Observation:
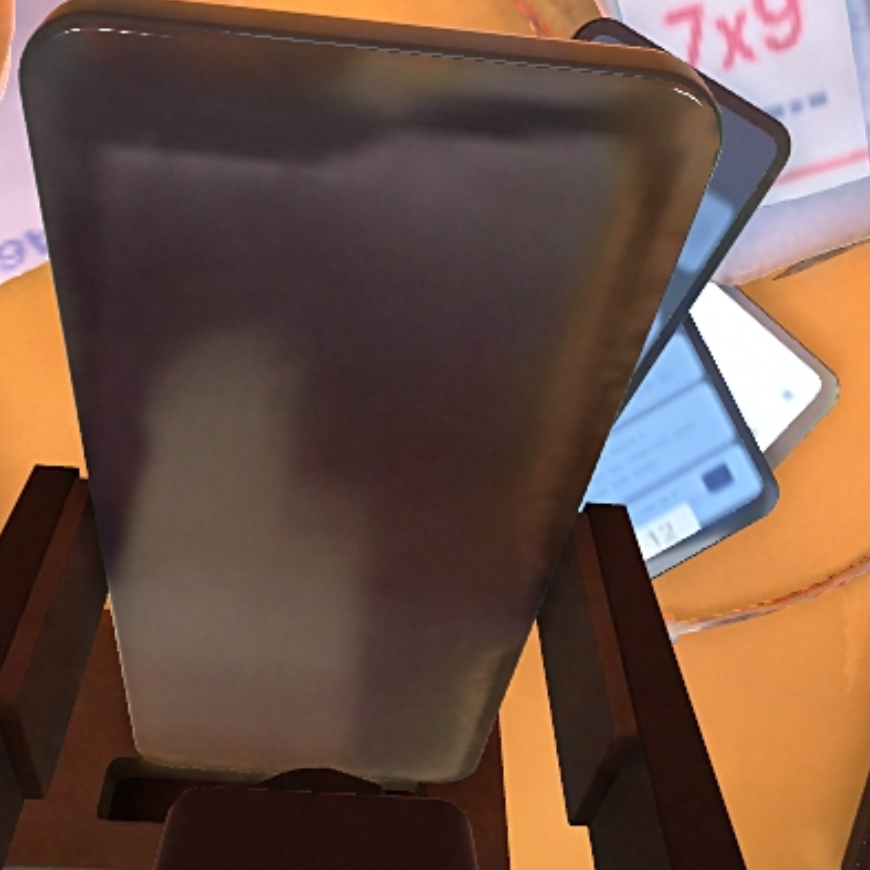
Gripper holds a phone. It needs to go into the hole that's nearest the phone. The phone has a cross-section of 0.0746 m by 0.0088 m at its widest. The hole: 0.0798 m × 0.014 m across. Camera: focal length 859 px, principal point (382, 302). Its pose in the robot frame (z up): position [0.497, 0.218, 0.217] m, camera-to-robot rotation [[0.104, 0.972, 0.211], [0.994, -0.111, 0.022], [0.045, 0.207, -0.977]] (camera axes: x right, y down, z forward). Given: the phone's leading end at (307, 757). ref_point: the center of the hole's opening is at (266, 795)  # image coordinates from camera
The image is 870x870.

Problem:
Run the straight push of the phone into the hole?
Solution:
No. Swing the phone's tail end 6° toward the bottom of the picture, pivoting on its leading end. Shift the phone 9 mm left. Then slide it straight in.
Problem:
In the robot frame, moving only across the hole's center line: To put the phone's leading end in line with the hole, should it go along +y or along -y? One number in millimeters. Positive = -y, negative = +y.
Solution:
9
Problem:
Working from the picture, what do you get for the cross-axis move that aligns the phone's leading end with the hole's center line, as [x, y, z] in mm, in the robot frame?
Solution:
[-0.9, -8.9, 1.3]
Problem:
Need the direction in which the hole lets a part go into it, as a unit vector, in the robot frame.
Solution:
[0.82, -0.16, -0.55]
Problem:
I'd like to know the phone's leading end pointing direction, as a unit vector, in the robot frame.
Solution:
[0.87, -0.17, -0.46]
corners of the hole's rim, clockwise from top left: (109, 755), (427, 772), (428, 835), (94, 819)
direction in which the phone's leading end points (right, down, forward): [-0.10, 0.77, 0.63]
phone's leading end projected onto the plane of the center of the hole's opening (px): (303, 789)
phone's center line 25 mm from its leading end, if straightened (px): (312, 718)
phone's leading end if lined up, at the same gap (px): (267, 763)
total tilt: 6°
